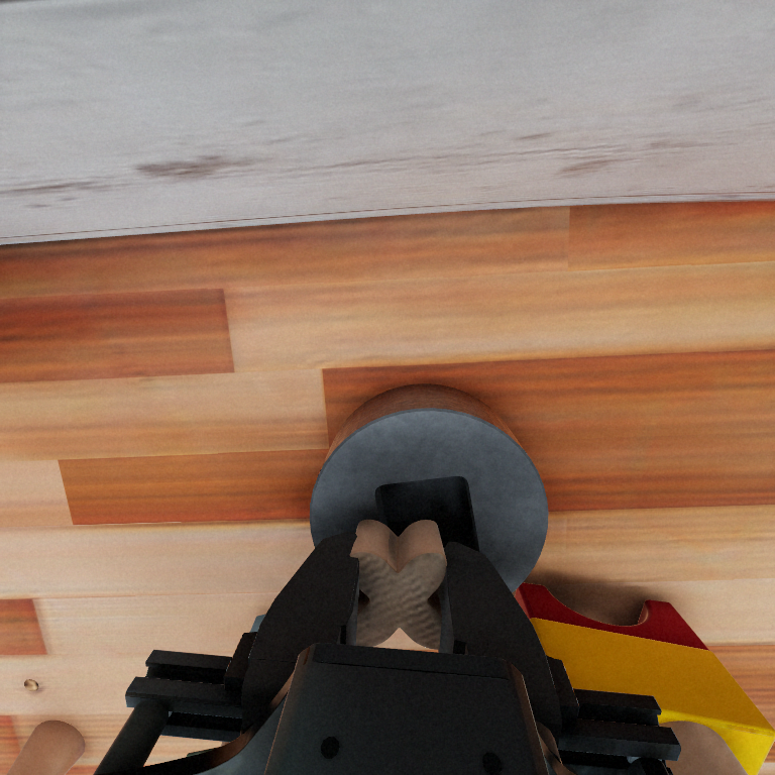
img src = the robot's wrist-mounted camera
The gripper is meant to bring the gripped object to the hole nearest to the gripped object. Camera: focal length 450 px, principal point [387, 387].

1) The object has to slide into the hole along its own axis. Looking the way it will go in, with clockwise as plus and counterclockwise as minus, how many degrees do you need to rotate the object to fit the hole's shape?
-8°

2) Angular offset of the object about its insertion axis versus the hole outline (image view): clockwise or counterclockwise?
clockwise

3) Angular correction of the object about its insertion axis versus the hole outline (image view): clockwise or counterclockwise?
counterclockwise

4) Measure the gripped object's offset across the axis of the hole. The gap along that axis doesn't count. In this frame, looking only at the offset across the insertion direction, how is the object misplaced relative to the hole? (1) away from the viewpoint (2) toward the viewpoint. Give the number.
1

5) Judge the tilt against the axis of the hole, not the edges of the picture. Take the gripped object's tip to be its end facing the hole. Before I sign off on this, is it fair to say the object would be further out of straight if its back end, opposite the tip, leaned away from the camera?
No

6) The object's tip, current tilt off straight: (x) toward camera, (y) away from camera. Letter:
y

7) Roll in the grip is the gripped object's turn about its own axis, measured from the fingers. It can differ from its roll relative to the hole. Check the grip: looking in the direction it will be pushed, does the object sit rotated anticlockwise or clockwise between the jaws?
It sits rotated anticlockwise between the jaws.

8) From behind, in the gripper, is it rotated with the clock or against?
against

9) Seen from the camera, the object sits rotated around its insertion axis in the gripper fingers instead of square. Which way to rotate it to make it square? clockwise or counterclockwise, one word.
clockwise

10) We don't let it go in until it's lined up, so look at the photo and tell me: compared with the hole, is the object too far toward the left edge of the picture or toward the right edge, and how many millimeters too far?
Toward the left edge, 9.1 mm

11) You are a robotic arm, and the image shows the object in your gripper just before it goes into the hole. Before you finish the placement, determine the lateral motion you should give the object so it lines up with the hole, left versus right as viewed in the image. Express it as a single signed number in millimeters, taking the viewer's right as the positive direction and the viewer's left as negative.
+9.1 mm
